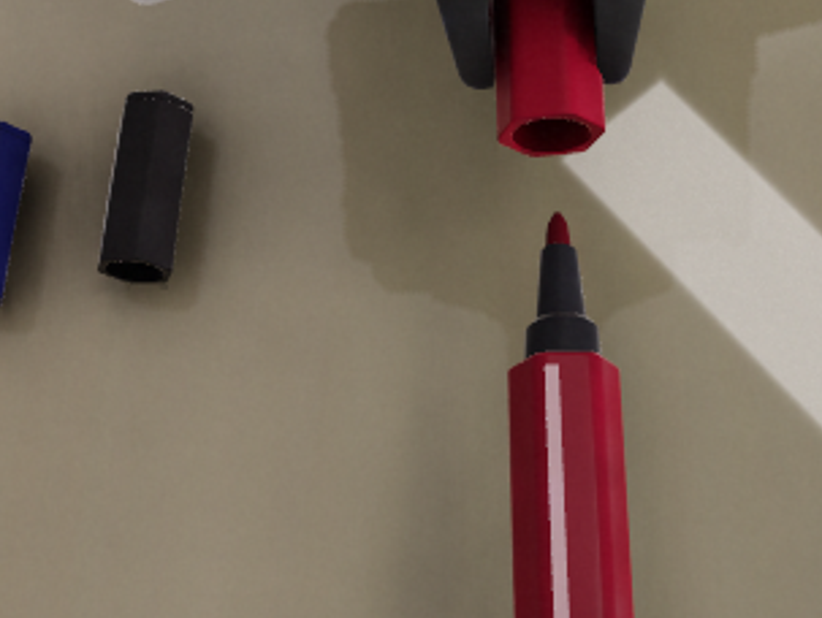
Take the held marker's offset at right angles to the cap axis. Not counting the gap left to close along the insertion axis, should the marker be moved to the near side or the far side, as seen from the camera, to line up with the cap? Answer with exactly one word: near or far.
near
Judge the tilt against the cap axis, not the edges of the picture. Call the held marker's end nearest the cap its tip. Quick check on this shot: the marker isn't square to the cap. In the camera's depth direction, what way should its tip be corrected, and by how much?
Toward the camera, 6°
